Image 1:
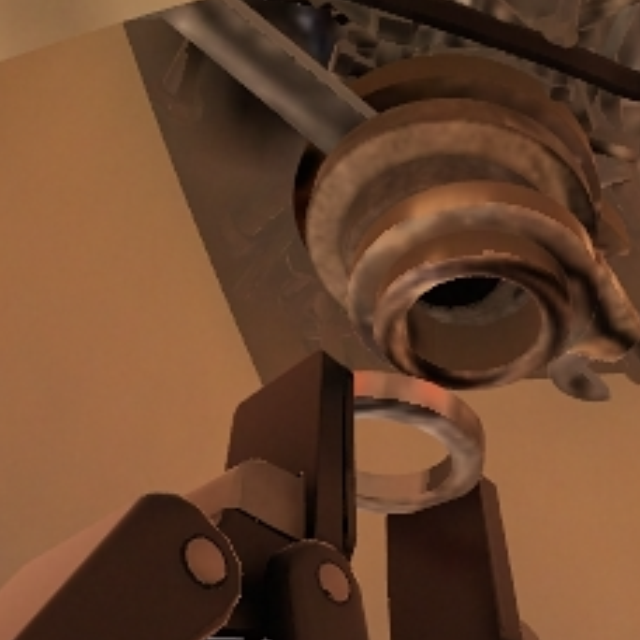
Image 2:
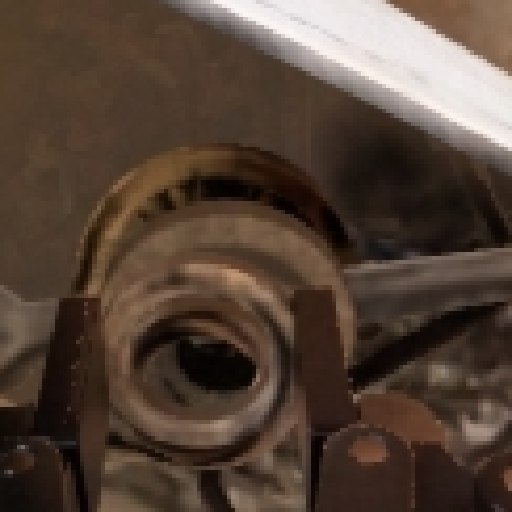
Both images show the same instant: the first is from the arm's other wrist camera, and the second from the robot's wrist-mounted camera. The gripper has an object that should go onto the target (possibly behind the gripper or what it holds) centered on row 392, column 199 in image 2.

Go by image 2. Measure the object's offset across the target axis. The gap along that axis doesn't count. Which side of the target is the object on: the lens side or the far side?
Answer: the lens side
